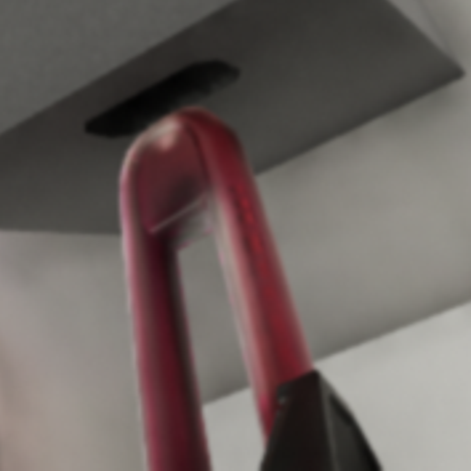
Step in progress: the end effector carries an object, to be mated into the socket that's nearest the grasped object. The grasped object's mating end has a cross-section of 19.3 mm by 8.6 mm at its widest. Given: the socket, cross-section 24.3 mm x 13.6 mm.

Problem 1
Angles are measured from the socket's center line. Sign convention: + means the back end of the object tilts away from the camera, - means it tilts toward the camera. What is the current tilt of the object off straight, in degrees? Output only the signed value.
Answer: -19
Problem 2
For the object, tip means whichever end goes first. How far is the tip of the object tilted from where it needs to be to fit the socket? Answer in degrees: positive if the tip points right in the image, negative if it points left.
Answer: +6°
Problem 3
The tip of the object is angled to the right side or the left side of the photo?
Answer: It is angled to the right side.
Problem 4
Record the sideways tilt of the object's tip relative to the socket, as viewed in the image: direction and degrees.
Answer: Right, 6°
